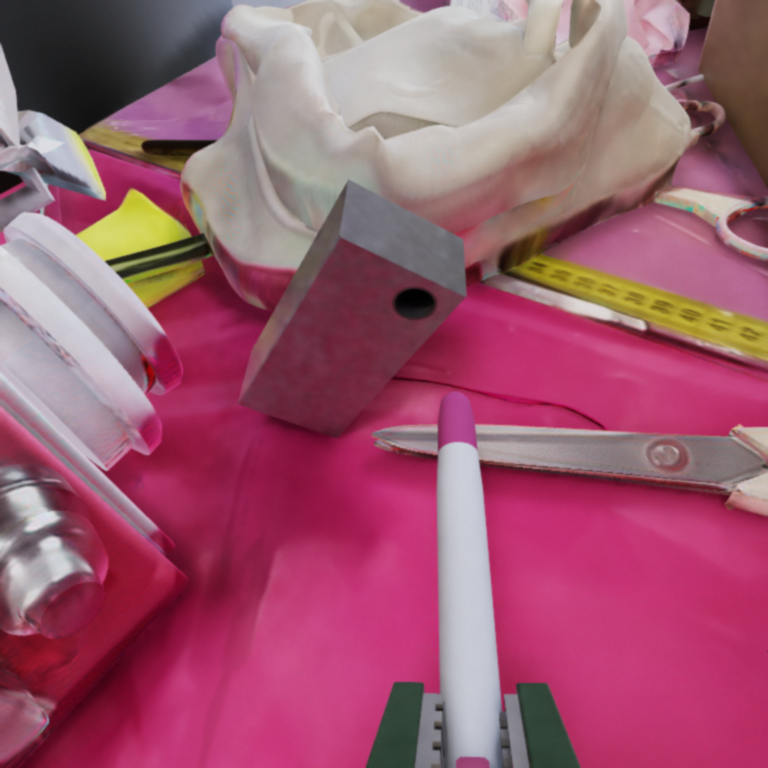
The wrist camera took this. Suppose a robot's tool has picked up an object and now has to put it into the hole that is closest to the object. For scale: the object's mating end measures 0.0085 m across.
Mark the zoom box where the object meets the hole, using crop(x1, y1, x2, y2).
crop(280, 140, 640, 500)
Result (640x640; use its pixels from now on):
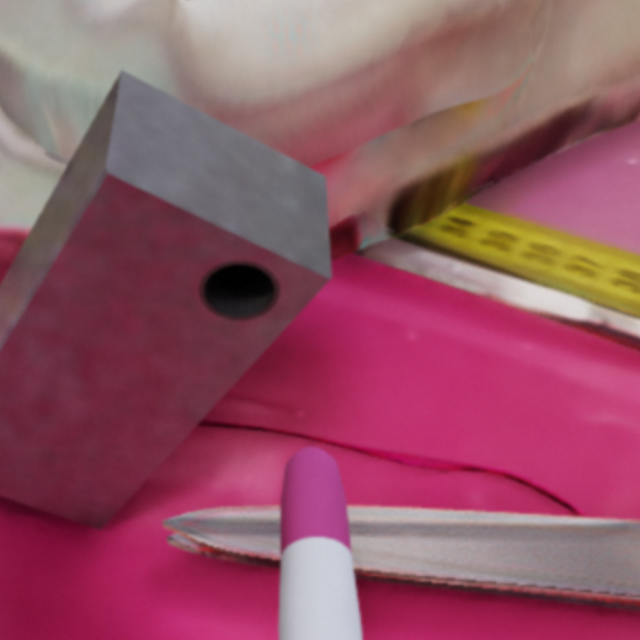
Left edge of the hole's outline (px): (204, 292)
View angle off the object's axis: 45.6°
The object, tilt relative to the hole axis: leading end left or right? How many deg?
Left, 0.4°
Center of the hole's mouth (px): (239, 291)
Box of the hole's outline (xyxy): [204, 264, 274, 316]
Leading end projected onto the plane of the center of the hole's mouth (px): (306, 315)
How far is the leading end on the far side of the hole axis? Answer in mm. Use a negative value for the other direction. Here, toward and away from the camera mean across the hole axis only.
+5.0
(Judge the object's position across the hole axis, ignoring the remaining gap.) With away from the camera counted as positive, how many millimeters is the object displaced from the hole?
5.0 mm
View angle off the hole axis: 42.9°
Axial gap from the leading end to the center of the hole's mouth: 26.4 mm
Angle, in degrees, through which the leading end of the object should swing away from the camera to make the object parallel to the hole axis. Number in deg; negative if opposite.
-6.6
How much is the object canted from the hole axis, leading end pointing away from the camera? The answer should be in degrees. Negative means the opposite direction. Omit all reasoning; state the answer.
+6.6
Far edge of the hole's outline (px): (240, 316)
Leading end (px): (310, 457)
